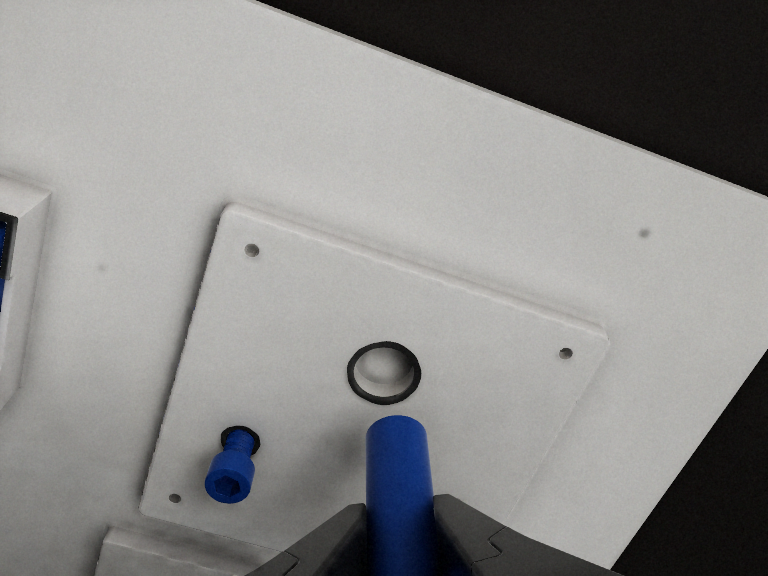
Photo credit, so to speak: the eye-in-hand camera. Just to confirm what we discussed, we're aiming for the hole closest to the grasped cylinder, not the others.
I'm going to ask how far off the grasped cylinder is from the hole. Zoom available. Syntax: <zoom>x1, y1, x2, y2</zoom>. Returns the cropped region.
<zoom>280, 246, 610, 576</zoom>
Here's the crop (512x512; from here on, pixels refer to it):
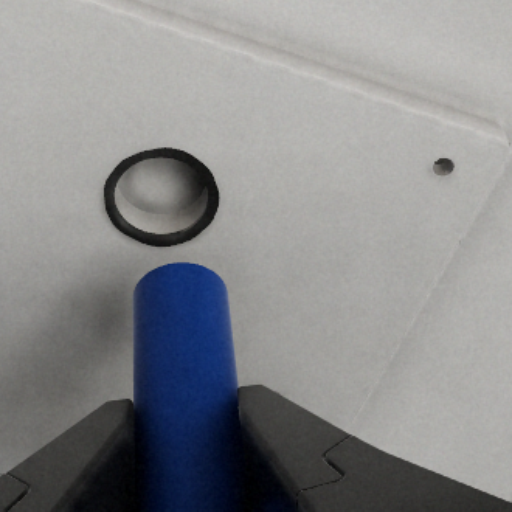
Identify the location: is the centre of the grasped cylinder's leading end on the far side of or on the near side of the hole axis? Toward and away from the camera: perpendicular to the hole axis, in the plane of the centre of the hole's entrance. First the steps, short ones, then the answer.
Leading end at [180, 296], hole at [161, 197]
Gap along the axis ≈ 19.9 mm
Pushed straight in, it lands at [179, 228]
Its miss has a component of 30.4 px to the far side
Scale that way ≈ 4.54 px/mm
Offset = 30.4 / 4.54 = 6.7 mm
Answer: Far side
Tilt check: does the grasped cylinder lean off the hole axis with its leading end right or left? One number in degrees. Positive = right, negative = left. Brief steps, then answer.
Leading end at [180, 296]
30 mm back along its center line: [189, 441]
If it were straight, that would be at [182, 428]
The difference has a component of 7.1 px right
At about 6.88 px/mm, that's 7.1 / 6.88 = 1.0 mm
Its tail end leans asin(1.0 / 30) = 2° that way, so its leading end points left
Answer: -2
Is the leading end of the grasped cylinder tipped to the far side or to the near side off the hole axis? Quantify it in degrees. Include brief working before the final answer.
If it were straight, the grasped cylinder would be seen about 39° from end-on
It's seen about 44° from end-on
Its tail end leans 44 - 39 = 5° to the far side, so its leading end points to the near side
Answer: Near side, 5°
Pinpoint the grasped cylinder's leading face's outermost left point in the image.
[132, 297]
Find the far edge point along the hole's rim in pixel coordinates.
[161, 236]
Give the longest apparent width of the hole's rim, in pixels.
94 px
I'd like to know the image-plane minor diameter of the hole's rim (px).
78 px
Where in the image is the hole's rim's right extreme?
[208, 197]
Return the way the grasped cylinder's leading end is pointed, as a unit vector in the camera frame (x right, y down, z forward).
[-0.03, -0.53, 0.85]
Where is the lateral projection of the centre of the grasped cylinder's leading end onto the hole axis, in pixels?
[160, 264]
